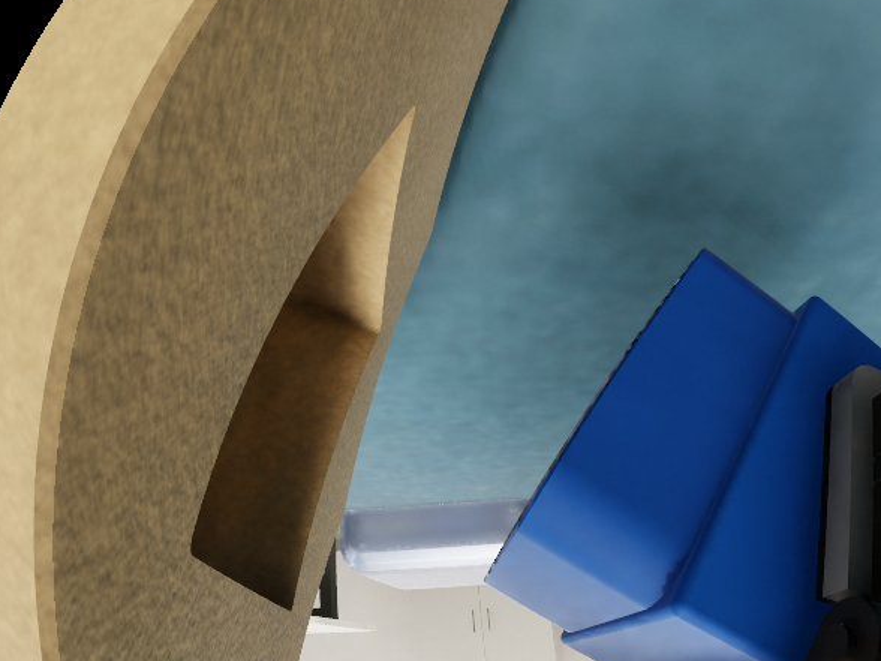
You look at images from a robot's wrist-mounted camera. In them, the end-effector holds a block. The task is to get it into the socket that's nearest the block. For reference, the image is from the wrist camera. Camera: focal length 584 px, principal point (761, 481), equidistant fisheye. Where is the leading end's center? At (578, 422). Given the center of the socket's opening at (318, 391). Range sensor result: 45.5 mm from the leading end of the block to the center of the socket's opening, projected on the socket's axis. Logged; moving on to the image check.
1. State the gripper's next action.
Tilt the block's back end 15 degrees up in the image and 11 degrees away from the camera, pivoting on its leading end. Shift the block 8.5 mm down in the image and 6.6 mm toward the camera. Then push it straight in.

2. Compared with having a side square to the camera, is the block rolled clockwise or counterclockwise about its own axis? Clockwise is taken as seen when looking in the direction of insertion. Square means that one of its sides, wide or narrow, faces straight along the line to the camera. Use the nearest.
clockwise

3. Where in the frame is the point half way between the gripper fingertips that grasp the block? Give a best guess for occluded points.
(776, 463)

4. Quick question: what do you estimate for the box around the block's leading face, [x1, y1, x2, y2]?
[479, 229, 716, 587]

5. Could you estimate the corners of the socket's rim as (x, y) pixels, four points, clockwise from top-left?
(417, 101), (380, 328), (291, 612), (187, 553)

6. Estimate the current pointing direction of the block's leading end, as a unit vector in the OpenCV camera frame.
[-0.78, -0.53, -0.32]

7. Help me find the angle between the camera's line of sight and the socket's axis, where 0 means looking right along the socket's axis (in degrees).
77 degrees

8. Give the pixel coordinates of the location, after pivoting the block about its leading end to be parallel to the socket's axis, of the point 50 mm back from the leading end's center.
(796, 495)

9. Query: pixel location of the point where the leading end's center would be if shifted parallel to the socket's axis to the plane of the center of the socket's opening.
(341, 343)

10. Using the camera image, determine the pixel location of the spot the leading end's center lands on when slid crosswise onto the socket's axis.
(571, 471)

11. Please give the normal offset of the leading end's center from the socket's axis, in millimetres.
10.7 mm
